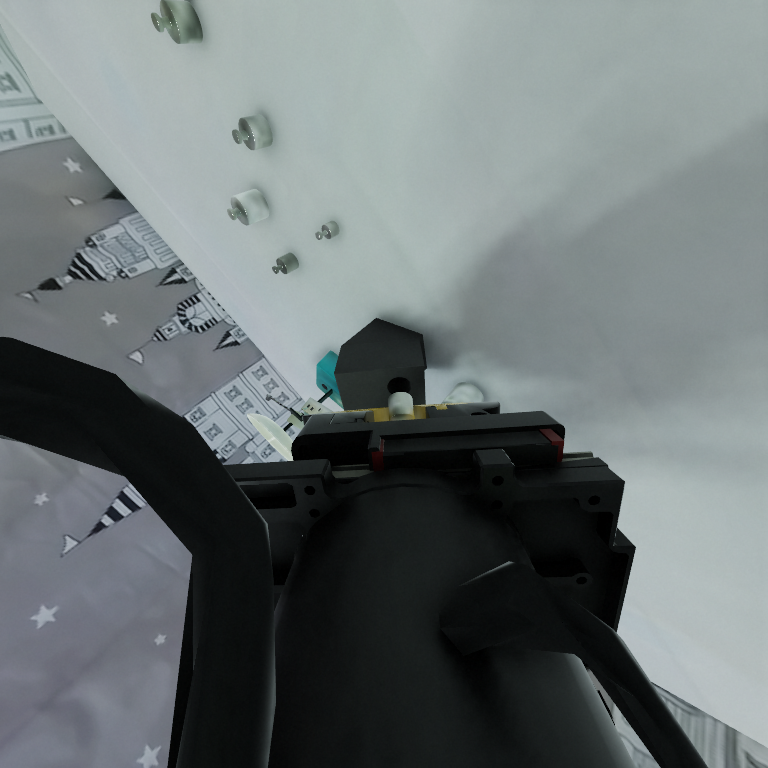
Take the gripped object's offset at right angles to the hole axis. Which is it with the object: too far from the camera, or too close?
Too close to the camera, 1.6 mm.
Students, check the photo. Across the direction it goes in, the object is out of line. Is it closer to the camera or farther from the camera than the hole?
Closer
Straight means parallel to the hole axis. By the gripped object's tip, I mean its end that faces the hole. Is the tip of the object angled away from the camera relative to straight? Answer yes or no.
no
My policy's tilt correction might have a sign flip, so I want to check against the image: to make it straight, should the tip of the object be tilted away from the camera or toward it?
The tip should be tilted away from the camera.
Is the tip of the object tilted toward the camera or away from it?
toward
